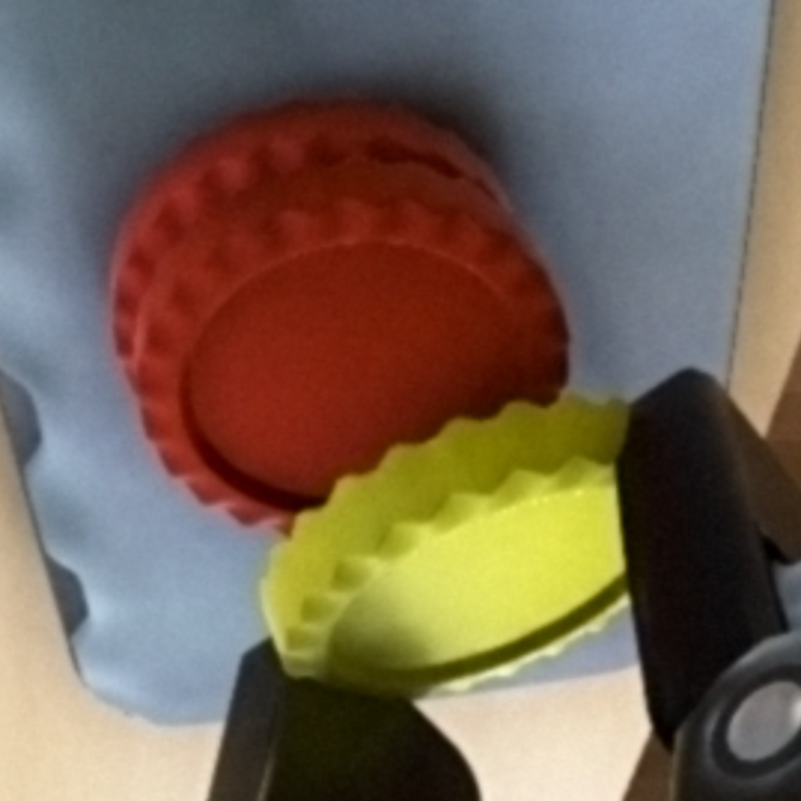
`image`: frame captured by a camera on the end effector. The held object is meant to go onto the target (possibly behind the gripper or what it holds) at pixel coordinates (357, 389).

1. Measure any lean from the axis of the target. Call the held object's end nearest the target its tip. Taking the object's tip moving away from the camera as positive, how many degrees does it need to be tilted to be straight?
17°
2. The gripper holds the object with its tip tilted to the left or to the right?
The tip is tilted to the left.
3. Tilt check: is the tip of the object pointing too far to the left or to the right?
left
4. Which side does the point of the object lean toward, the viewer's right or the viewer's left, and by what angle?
The viewer's left, 9°
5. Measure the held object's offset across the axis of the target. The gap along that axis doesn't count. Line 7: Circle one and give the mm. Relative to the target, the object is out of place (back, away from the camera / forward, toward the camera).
Back, away from the camera, 8.1 mm
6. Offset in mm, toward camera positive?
-8.1 mm
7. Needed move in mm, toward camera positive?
8.1 mm
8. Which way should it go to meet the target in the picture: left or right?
Left
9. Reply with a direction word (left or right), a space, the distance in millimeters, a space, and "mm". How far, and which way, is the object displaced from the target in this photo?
right 5.7 mm
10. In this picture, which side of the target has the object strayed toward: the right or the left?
It has strayed toward the right.
